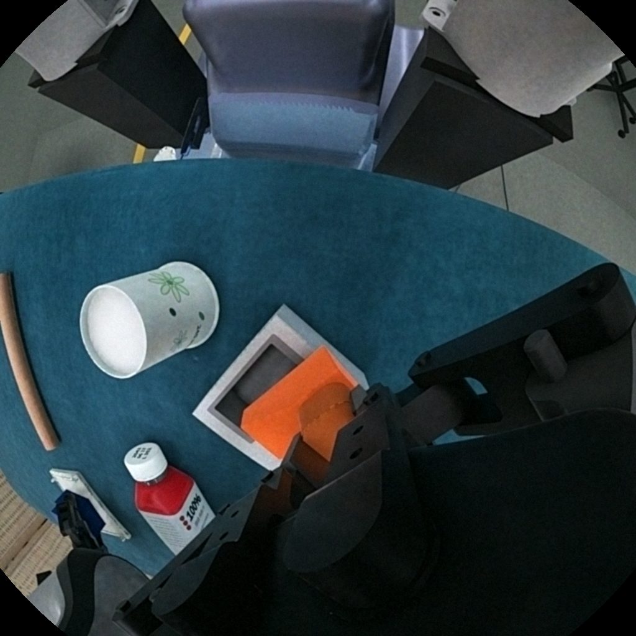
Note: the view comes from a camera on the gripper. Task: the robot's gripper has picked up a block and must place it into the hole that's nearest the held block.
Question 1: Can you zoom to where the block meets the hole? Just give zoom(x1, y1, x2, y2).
zoom(80, 220, 400, 540)
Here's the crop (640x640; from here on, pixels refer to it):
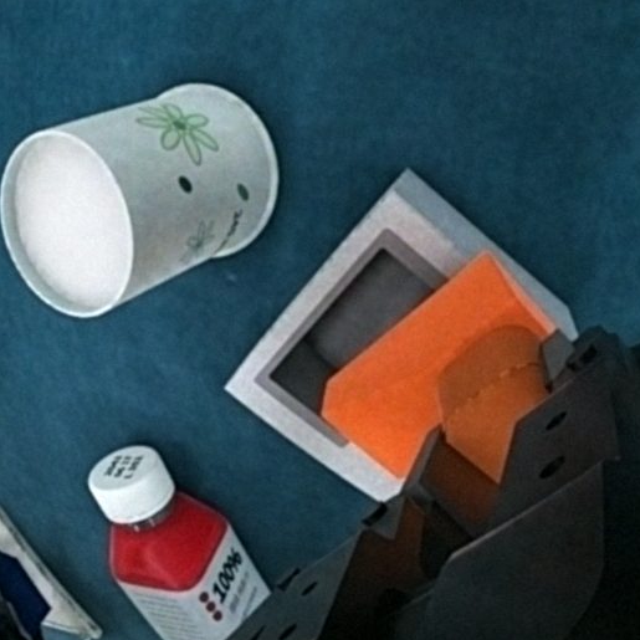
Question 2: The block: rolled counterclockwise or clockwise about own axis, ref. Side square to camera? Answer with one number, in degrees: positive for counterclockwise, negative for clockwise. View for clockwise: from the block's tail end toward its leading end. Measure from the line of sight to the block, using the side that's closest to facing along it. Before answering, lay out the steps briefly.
Across its leading end, its midline runs from [362, 415] to [521, 288]
Square to the camera, that would run from [335, 372] to [542, 335]
So it's rolled about 31° counterclockwise
=> 31
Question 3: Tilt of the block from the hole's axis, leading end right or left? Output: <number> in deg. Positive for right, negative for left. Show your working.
Leading end at [438, 355]
30 mm back along its center line: [449, 408]
If it were straight, that would be at [431, 411]
The difference has a component of 16.2 px right
At about 3.97 px/mm, that's 16.2 / 3.97 = 4.1 mm
Its tail end leans asin(4.1 / 30) = 8° that way, so its leading end points left
=> -8
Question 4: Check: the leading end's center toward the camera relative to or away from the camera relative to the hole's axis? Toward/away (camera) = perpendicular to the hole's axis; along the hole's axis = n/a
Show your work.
Leading end at [438, 355], hole at [360, 350]
Gap along the axis ≈ 14.8 mm
Pushed straight in, it lands at [441, 333]
Its miss has a component of 38.0 px toward the camera
Scale that way ≈ 2.65 px/mm
Offset = 38.0 / 2.65 = 14.3 mm
=> Toward
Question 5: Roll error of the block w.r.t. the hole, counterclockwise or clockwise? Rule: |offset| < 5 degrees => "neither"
Clockwise
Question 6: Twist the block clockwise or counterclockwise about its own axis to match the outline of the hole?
Counterclockwise
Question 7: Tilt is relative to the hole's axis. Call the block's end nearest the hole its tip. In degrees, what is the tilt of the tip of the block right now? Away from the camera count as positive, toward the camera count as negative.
+4°
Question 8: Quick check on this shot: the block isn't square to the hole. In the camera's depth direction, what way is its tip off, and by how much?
Away from the camera, 4°
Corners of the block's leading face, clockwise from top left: [325, 382], [486, 249], [552, 324], [397, 445]
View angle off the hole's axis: 31 degrees
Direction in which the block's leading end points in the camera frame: [-0.15, -0.18, 0.97]
